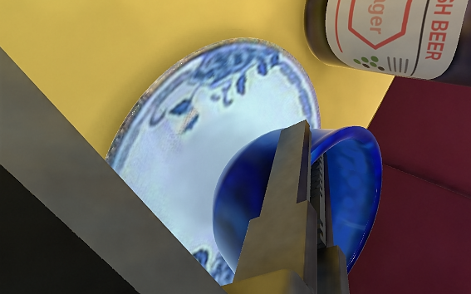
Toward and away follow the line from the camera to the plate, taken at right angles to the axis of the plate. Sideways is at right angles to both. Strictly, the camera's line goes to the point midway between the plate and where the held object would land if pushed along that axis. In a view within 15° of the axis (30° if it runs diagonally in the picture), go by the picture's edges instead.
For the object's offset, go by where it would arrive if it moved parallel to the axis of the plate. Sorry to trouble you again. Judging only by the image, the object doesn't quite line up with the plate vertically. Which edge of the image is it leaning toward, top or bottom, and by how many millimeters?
Top, 1 mm
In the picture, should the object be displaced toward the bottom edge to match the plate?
Yes
